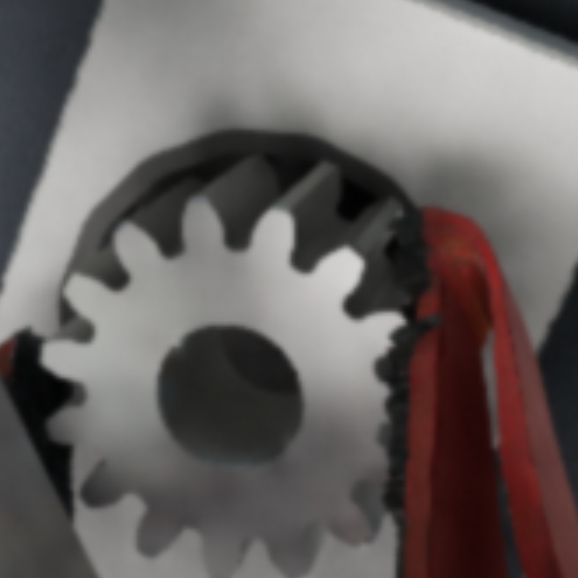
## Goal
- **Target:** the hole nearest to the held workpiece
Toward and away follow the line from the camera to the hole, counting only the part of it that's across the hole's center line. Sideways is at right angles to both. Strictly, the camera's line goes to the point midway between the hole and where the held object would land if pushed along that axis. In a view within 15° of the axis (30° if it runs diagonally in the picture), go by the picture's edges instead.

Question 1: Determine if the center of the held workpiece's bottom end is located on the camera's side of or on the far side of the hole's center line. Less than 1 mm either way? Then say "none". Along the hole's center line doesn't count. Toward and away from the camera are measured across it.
Camera's side
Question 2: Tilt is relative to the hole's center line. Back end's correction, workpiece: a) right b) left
a
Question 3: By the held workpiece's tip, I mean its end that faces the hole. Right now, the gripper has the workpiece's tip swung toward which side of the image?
Right
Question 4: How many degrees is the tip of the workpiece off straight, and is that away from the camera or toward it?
4°, toward the camera
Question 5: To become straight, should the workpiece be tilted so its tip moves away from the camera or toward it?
It should be tilted so its tip moves away from the camera.
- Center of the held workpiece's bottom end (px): (282, 332)
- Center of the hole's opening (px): (257, 333)
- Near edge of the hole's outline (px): (337, 171)
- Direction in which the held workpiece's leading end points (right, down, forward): [0.24, -0.27, 0.93]
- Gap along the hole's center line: 4.7 mm
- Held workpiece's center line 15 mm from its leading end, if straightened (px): (266, 366)
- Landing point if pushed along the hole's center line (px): (287, 322)
